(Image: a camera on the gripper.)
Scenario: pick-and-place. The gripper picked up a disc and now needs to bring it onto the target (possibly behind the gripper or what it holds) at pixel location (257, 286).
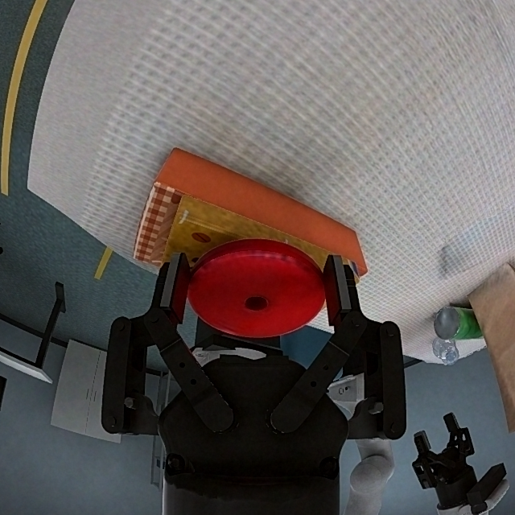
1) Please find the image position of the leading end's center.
(256, 289)

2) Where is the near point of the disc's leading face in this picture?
(256, 236)

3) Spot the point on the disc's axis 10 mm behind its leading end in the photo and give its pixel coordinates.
(256, 300)

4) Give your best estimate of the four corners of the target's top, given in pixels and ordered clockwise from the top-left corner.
(176, 215), (366, 278), (303, 324), (154, 290)

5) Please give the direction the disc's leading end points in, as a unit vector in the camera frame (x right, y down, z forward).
[0.01, -0.67, 0.74]

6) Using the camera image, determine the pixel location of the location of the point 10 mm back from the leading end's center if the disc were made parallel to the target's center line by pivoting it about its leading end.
(256, 301)

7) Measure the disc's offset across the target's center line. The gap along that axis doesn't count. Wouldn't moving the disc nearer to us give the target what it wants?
No

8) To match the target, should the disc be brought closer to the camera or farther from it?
Farther

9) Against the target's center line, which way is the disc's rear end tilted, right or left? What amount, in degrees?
left, 1.0°

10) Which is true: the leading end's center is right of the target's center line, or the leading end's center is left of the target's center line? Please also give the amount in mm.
left, 1 mm

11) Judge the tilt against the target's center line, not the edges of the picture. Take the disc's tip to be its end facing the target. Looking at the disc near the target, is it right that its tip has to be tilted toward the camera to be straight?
Yes

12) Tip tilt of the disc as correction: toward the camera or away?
As correction, the tip should be tilted 8.6° toward the camera.
